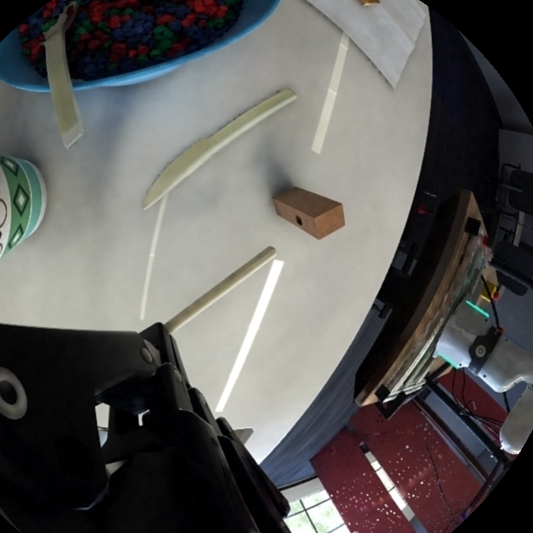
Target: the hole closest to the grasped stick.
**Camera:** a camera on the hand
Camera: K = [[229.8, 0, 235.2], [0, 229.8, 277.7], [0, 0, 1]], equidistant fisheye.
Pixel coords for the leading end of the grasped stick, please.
(273, 250)
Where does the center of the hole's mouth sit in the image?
(298, 220)
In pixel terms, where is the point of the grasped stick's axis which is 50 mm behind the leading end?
(207, 300)
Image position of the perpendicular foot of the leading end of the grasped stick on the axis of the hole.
(264, 238)
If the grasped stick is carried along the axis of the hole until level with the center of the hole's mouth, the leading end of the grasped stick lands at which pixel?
(308, 230)
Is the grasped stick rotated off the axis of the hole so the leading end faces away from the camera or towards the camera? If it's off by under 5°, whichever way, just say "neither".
Away
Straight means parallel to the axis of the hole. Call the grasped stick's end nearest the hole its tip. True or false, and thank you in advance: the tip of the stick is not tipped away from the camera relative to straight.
False
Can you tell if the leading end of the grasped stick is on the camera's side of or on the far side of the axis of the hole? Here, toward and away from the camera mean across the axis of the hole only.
Camera's side
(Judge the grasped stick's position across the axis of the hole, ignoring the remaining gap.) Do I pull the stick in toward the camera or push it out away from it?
Push it out away from the camera, 6.4 mm.
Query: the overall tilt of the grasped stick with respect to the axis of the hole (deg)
17°
